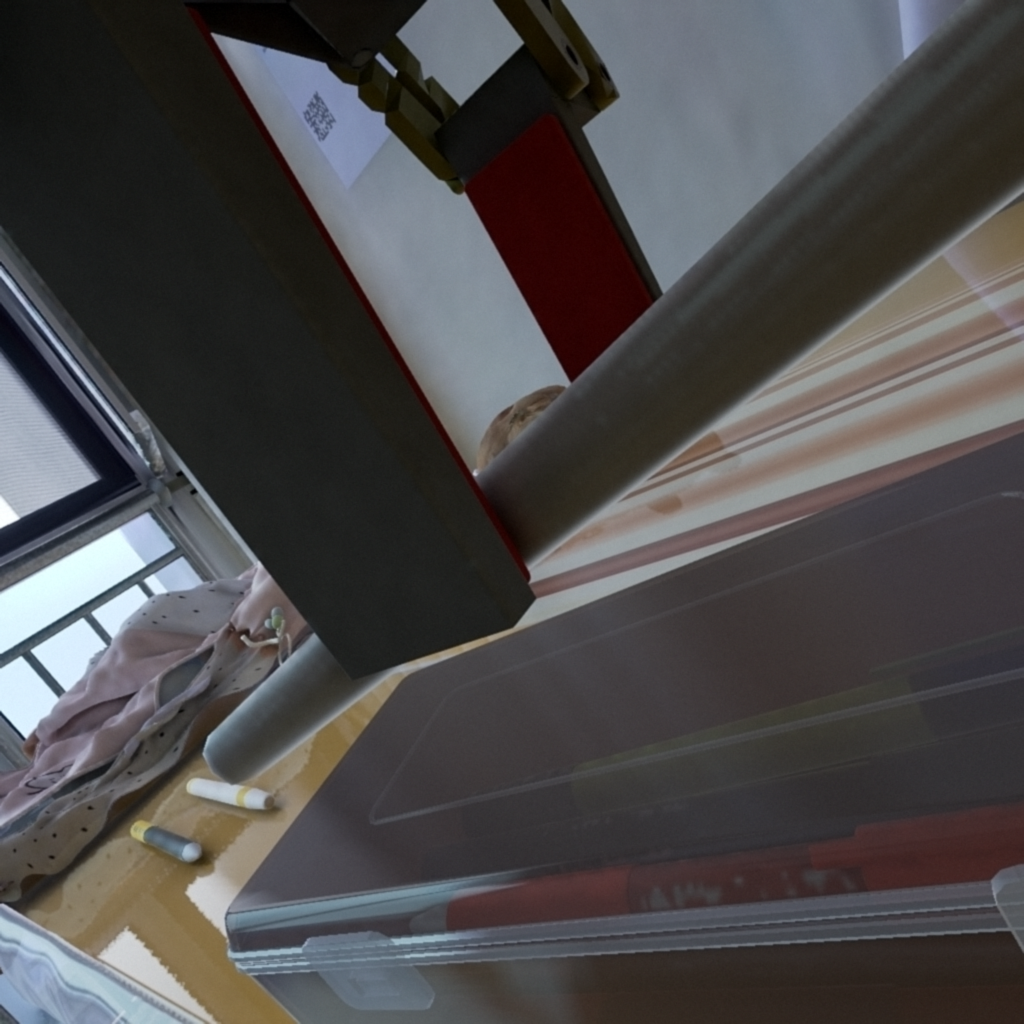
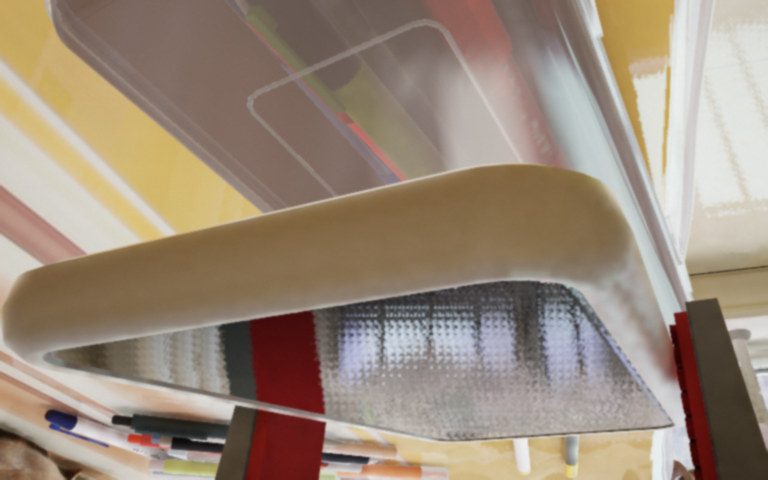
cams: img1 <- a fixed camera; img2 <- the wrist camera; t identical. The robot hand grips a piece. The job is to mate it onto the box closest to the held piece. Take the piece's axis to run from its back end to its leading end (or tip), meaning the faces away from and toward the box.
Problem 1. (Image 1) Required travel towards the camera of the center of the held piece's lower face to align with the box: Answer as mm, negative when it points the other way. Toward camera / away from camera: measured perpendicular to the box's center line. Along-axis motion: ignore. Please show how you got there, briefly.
Image 1: leading end at (592, 485), box at (648, 671)
Image 2: leading end at (467, 351), box at (467, 236)
Let g be the gap along the axis, d the offset away from image 1's camera, and s the offset to the right in image 1
s ≈ 8.7 mm
In image 1 it looks 26.7 mm out along the axis: 0.88 g + 0.48 d - 0.02 s = 26.7
In image 2 it looks -1.6 mm across the axis (right is positive): -0.68 d - 0.73 s = -1.6
Solving: g = 34.3 mm, d = -7.0 mm
Final answer: -7.0

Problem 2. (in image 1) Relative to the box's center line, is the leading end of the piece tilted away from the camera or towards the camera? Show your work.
If it were straight, the piece would be seen about 78° from end-on
It's seen about 86° from end-on
Its back end leans 86 - 78 = 8° away from the camera, so its leading end points towards the camera
Final answer: towards

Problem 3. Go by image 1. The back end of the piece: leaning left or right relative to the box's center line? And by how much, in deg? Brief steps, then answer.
Leading end at (592, 485)
10 mm back along its center line: (548, 435)
If it were straight, that would be at (557, 429)
The difference has a component of 10.1 px left
At about 6.76 px/mm, that's 10.1 / 6.76 = 1.5 mm
Its back end leans asin(1.5 / 10) = 9° that way, so its leading end points right
Final answer: left, 9 degrees

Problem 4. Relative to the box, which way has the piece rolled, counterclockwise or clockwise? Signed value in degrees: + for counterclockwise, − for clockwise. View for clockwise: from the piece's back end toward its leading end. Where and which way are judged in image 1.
-3
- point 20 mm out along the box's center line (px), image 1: (587, 578)
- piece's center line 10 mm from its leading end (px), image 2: (470, 403)
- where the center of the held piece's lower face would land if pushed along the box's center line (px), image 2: (458, 209)
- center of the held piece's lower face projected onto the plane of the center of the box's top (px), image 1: (705, 662)

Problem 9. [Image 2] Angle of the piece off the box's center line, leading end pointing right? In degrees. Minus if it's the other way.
0
